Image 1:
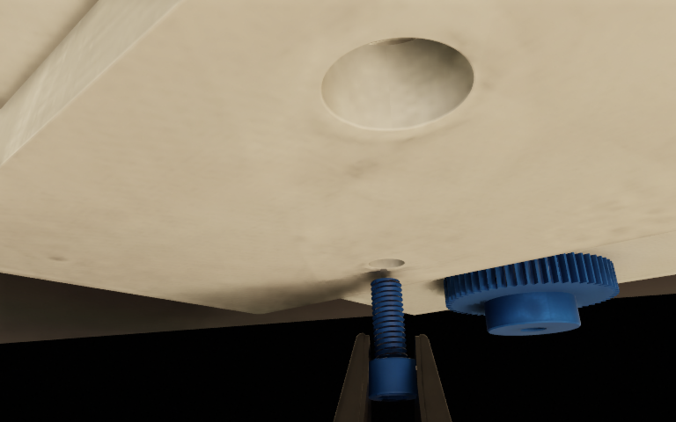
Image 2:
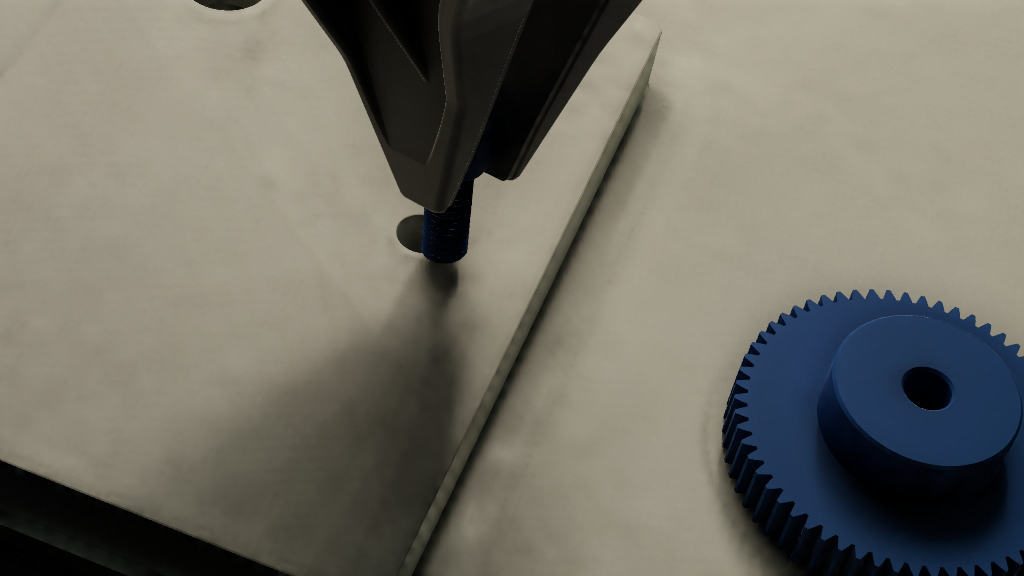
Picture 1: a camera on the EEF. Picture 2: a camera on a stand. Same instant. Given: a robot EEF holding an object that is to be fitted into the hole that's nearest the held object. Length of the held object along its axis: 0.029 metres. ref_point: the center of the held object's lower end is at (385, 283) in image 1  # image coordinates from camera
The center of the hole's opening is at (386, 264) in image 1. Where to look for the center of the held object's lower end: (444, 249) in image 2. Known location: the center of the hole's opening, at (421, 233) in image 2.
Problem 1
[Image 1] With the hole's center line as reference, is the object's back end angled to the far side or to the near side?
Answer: near side
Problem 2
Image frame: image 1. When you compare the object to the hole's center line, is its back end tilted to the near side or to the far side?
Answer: near side
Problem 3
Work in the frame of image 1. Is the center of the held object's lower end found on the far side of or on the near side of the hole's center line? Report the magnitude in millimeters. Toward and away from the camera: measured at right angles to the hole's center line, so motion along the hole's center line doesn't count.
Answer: far side, 7.1 mm
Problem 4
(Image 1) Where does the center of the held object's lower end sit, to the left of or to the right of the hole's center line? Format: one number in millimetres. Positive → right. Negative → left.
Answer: -0.4
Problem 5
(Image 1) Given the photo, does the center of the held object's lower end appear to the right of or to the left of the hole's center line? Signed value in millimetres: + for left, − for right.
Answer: 0.4
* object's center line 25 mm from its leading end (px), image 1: (392, 382)
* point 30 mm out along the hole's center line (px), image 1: (393, 390)
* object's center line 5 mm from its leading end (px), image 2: (446, 227)
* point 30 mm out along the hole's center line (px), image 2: (441, 113)
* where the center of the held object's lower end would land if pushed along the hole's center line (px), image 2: (442, 261)
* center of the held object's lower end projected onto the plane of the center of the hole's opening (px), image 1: (385, 271)
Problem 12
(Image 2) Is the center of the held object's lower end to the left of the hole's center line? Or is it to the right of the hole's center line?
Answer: right
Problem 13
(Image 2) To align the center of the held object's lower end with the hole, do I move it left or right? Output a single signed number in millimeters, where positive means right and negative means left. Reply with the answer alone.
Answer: -4.3
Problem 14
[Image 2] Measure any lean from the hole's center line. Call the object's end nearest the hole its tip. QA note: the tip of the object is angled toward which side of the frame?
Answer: Right
